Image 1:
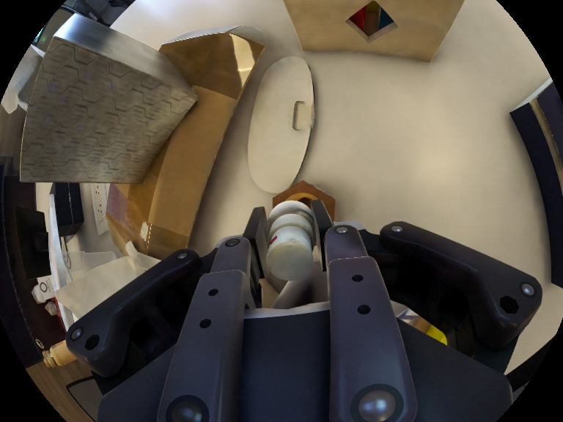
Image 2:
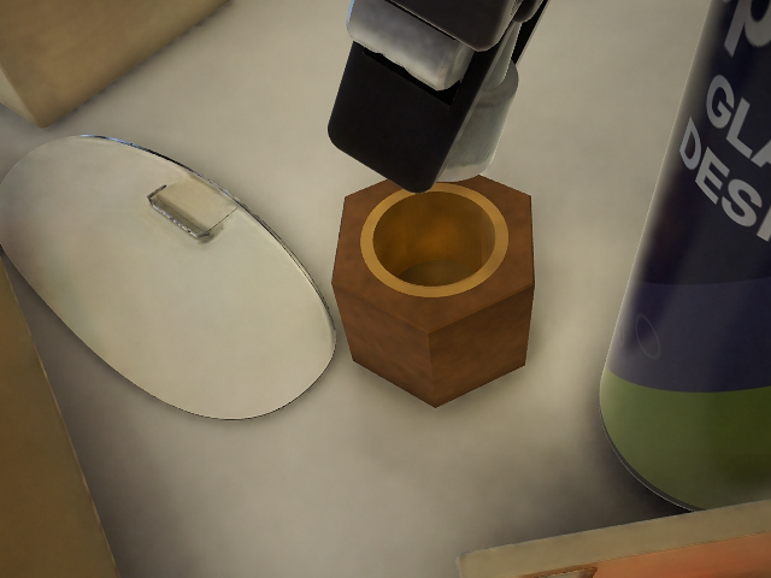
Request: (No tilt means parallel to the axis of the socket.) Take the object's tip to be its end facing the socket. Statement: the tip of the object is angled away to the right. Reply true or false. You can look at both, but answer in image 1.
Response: false
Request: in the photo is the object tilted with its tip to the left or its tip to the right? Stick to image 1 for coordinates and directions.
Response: left
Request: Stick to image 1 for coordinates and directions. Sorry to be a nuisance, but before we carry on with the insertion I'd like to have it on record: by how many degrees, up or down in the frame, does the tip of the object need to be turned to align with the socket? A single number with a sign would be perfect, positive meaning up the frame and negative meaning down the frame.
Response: -10°
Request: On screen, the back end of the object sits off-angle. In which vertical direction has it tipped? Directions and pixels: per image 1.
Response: Down
